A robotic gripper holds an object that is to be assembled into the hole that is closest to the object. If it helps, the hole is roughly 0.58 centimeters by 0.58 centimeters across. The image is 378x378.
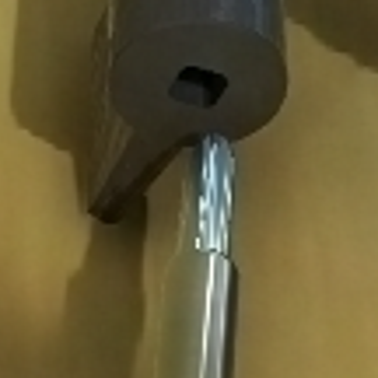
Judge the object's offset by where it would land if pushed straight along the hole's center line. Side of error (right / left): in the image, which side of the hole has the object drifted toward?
Right

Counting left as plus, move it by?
1.5 mm

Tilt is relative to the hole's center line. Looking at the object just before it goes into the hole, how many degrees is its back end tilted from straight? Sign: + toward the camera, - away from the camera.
+5°

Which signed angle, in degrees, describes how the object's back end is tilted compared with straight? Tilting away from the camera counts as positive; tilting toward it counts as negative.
-5°

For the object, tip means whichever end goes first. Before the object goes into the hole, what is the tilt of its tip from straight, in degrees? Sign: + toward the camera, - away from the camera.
-5°

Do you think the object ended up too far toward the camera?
No

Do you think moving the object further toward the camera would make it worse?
No

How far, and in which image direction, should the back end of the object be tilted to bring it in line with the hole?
4° to the right

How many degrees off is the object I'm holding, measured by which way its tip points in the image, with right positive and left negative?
4°
